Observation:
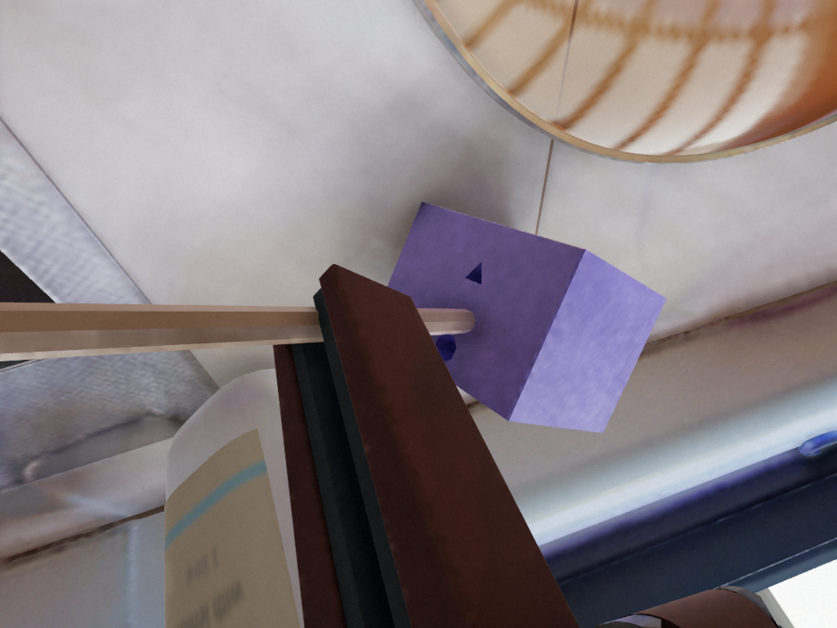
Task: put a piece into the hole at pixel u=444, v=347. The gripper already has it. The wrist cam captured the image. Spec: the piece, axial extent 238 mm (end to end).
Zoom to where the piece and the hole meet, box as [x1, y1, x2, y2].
[370, 260, 530, 420]
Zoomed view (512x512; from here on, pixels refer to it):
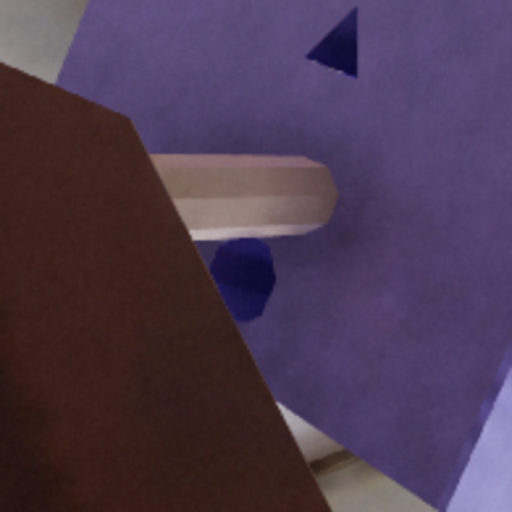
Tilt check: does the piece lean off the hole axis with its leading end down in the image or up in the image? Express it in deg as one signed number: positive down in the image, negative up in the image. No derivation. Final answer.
-9
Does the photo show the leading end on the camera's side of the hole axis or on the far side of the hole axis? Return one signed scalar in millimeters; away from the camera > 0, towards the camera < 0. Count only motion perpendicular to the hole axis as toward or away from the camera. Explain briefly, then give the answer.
Leading end at (303, 195), hole at (239, 280)
Gap along the axis ≈ 3.5 mm
Pushed straight in, it lands at (329, 203)
Its miss has a component of 65.5 px towards the camera
Scale that way ≈ 8.17 px/mm
Offset = 65.5 / 8.17 = 8.0 mm
Final answer: -8.0
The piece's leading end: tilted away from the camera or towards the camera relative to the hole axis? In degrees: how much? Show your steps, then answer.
Leading end at (303, 195)
10 mm back along its center line: (247, 196)
If it were straight, that would be at (224, 170)
The difference has a component of 24.4 px towards the camera
At about 8.61 px/mm, that's 24.4 / 8.61 = 2.8 mm
Its rear end leans asin(2.8 / 10) = 16° that way, so its leading end points away from the camera
Final answer: 16° away
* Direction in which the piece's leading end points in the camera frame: [0.53, 0.00, 0.85]
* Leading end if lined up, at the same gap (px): (213, 273)
